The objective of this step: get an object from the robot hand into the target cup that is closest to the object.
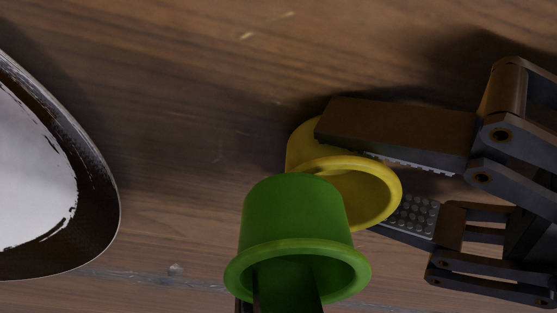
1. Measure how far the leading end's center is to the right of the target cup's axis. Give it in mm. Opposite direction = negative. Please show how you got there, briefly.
Leading end at (292, 200), target cup at (337, 202)
Gap along the axis ≈ 6.2 mm
Pushed straight in, it lands at (291, 187)
Its miss has a component of 44.3 px to the left
Scale that way ≈ 2.37 px/mm
Offset = 44.3 / 2.37 = 18.7 mm
=> -18.7
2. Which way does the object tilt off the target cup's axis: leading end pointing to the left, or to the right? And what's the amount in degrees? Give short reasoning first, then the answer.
Leading end at (292, 200)
30 mm back along its center line: (296, 270)
If it were straight, that would be at (294, 271)
The difference has a component of 2.6 px to the right
At about 2.86 px/mm, that's 2.6 / 2.86 = 0.9 mm
Its rear end leans asin(0.9 / 30) = 2° that way, so its leading end points to the left
=> Left, 2 deg
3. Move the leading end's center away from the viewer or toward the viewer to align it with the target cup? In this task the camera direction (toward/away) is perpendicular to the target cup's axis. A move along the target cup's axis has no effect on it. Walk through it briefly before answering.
Leading end at (292, 200), target cup at (337, 202)
Gap along the axis ≈ 6.2 mm
Pushed straight in, it lands at (291, 187)
Its miss has a component of 18.0 px toward the viewer
Scale that way ≈ 1.37 px/mm
Offset = 18.0 / 1.37 = 13.1 mm
=> Away
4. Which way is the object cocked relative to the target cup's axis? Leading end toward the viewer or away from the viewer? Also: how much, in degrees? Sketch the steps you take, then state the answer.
If it were straight, the object would be seen about 55° from end-on
It's seen about 55° from end-on
Its rear end leans 55 - 55 = 0°
=> 0 deg
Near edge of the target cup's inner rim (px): (337, 170)
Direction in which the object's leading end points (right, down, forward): [-0.03, -0.75, 0.66]
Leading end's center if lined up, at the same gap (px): (338, 214)
